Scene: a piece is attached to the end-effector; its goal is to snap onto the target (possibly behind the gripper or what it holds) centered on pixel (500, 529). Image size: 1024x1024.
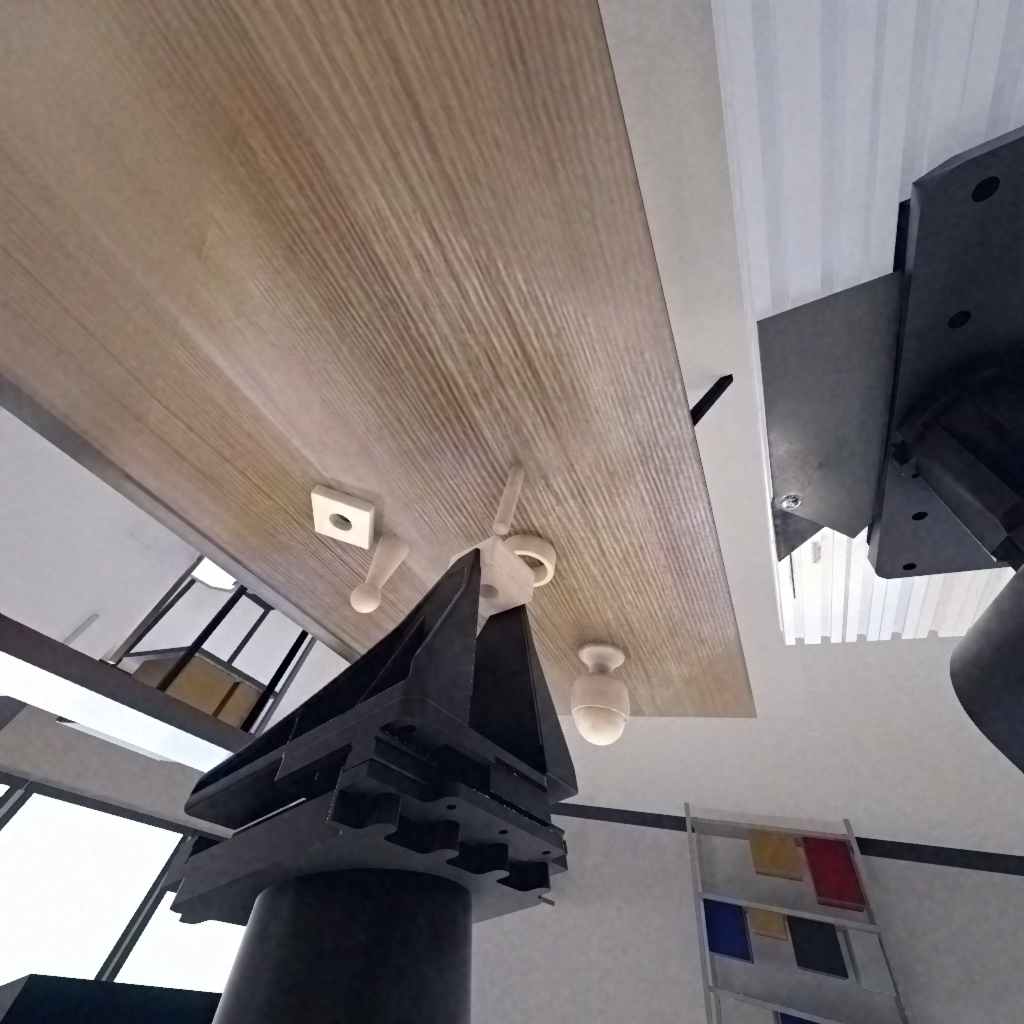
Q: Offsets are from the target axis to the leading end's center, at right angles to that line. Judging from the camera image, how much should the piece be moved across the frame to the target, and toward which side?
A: 1.7 mm toward the left

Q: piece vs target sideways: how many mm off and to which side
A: 1.7 mm, right

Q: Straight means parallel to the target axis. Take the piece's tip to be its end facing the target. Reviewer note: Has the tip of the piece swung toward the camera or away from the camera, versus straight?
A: The tip has swung 3.1° away from the camera.

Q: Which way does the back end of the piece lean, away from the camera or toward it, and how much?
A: Toward the camera, 3.1 degrees.

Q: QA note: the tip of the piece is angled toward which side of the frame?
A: Left

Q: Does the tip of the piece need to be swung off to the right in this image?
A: Yes.
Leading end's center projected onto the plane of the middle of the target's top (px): (504, 527)

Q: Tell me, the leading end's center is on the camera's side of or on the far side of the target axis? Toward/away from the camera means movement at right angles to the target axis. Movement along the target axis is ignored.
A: Camera's side

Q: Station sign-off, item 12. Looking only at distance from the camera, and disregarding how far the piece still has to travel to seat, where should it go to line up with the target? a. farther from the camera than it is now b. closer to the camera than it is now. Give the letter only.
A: a
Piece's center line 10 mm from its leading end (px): (490, 582)

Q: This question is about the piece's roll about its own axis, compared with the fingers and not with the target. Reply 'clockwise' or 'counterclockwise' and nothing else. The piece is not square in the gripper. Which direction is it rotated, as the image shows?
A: counterclockwise

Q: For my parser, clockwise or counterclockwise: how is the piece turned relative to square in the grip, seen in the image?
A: counterclockwise
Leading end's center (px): (493, 565)
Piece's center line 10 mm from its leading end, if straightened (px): (488, 582)
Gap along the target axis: 25.2 mm
